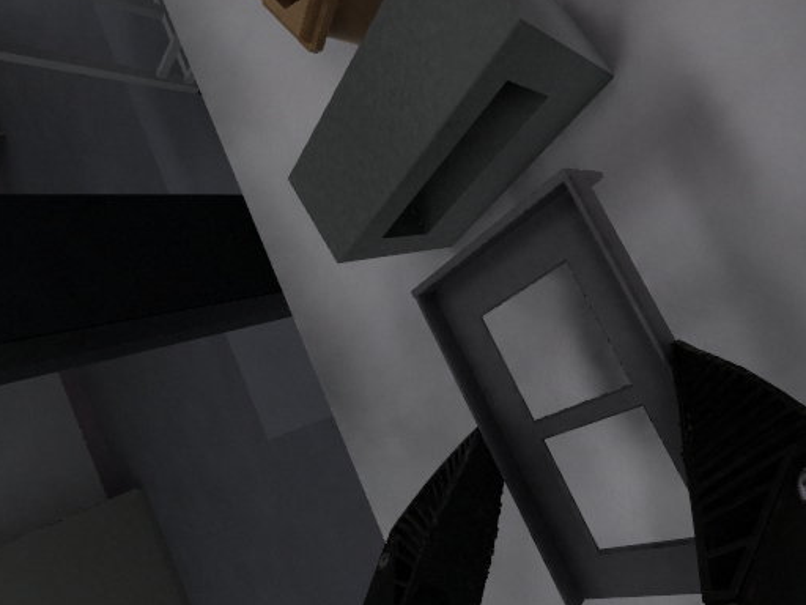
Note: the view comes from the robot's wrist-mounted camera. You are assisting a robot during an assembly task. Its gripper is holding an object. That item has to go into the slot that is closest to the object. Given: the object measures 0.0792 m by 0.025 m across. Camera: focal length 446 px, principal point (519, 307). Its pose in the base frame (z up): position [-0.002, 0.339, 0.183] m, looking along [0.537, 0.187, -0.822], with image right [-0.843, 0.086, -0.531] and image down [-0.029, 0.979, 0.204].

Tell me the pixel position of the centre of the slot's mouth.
(459, 172)
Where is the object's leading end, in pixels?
(497, 236)
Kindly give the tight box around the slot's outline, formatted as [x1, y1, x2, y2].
[381, 80, 548, 238]
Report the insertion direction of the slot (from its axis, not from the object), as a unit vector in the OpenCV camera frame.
[-0.54, -0.83, 0.14]
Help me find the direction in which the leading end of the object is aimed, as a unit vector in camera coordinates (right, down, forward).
[-0.46, -0.88, 0.10]
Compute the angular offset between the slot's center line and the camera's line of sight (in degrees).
64°
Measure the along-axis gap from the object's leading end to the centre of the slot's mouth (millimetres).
32.2 mm
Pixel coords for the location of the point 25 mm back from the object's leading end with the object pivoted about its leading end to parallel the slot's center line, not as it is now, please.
(535, 294)
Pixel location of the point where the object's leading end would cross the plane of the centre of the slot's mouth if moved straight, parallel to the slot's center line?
(450, 165)
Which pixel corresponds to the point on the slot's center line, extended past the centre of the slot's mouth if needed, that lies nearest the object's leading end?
(504, 240)
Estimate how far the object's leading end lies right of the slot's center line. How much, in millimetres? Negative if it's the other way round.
-1.2
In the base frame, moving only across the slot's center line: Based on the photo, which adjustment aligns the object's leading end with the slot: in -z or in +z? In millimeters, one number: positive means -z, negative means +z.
+7.8
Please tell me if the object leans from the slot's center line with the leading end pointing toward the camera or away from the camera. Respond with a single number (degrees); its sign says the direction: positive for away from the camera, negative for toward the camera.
-2
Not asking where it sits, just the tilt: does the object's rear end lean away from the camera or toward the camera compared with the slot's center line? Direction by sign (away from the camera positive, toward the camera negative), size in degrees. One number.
+2
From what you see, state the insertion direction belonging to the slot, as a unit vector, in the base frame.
[0.56, -0.83, 0.00]
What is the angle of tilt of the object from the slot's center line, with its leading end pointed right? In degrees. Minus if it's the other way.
+6
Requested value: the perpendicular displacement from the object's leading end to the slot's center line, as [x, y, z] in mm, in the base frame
[2.7, 1.8, -7.8]
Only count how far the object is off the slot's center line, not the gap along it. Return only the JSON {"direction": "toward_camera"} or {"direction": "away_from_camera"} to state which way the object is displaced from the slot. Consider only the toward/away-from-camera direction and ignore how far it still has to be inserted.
{"direction": "toward_camera"}
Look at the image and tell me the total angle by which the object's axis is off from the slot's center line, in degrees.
6°
